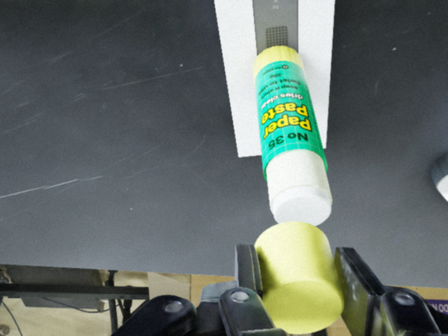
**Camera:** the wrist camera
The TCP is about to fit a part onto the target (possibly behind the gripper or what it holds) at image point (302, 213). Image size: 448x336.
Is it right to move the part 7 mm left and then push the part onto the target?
Not yet. That move goes the wrong way. Tilt the part's rear end 14 degrees to the far side, pivoting on its leading end. Move the part 7 mm right. Then slide it straight on.
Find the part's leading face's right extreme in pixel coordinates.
x=328, y=244
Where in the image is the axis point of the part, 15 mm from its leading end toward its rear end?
x=296, y=278
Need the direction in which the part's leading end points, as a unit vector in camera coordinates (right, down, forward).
[0.01, -0.54, 0.84]
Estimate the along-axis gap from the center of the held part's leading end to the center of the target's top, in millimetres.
17
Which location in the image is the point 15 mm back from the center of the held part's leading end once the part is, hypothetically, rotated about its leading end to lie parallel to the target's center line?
x=295, y=284
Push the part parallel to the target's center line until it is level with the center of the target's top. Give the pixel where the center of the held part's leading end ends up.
x=286, y=215
